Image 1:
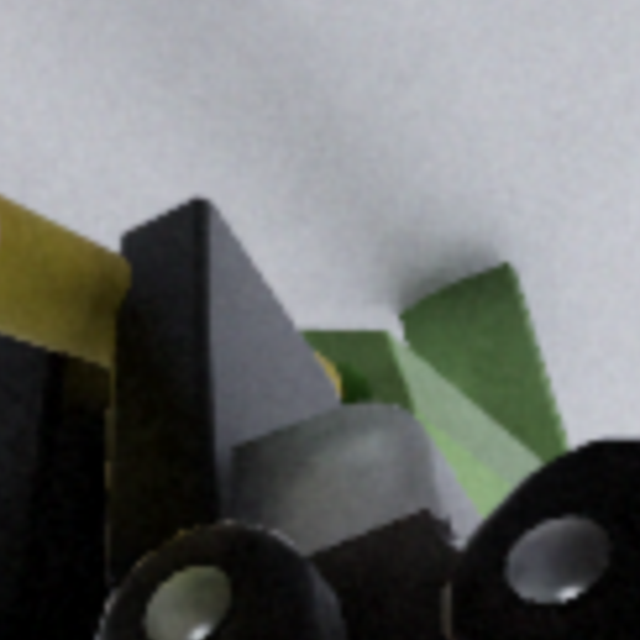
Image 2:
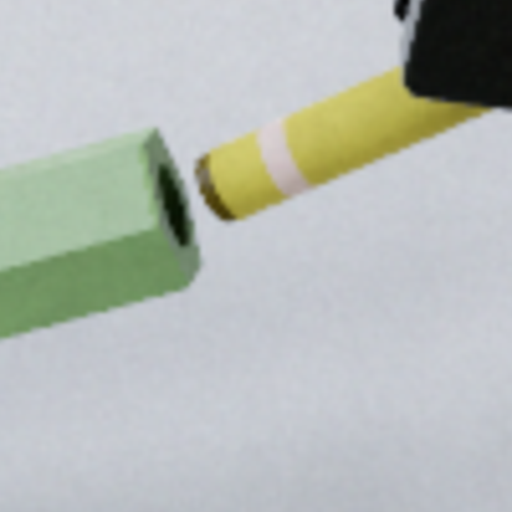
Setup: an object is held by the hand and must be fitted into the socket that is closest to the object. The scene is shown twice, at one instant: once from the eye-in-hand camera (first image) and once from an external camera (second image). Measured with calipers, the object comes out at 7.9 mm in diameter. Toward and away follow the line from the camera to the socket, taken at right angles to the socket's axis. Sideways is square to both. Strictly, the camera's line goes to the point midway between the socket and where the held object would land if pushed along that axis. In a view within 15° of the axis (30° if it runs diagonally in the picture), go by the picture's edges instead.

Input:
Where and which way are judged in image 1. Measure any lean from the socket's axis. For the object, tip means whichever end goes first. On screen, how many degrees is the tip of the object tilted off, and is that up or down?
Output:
4°, up
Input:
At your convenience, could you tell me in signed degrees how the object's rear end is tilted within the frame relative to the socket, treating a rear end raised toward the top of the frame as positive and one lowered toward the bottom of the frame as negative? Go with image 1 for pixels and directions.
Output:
-4°
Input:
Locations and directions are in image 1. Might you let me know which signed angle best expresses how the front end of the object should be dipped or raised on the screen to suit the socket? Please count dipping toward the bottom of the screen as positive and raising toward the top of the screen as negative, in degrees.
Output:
+4°
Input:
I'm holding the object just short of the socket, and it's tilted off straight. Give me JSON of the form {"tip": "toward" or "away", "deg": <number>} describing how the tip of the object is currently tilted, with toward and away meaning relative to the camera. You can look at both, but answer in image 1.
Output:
{"tip": "away", "deg": 12}
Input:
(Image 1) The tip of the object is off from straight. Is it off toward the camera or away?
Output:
away
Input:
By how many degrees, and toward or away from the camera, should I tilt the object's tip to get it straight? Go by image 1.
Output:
12 degrees, toward the camera.
